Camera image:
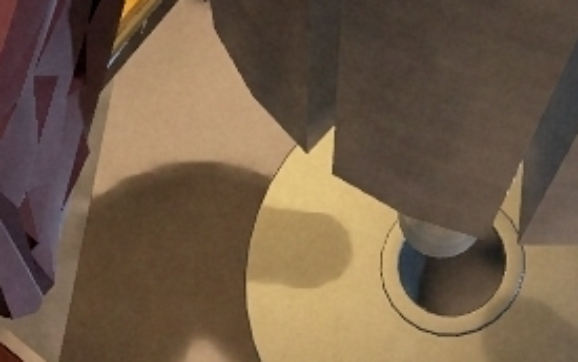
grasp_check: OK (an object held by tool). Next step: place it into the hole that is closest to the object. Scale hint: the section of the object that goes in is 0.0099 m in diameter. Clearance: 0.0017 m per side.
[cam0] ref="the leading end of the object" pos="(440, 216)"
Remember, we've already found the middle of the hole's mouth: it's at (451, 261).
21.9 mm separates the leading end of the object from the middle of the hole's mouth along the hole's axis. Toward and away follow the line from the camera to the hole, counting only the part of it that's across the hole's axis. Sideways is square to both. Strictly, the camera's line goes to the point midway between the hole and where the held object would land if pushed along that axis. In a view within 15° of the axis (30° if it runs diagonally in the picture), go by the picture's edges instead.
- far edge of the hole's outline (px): (429, 215)
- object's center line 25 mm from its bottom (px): (461, 152)
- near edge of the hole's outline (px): (474, 309)
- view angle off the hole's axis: 16.8 degrees
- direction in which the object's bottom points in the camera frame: [-0.10, 0.42, 0.90]
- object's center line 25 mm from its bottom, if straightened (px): (406, 144)
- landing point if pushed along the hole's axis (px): (463, 266)

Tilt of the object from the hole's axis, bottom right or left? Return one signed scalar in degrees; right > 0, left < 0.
-10.6

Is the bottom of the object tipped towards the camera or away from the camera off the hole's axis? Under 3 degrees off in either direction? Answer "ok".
away

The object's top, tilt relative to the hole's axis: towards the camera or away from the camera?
towards

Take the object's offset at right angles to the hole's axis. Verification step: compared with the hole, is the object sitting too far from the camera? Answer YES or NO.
NO

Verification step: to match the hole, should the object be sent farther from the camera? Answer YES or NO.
YES
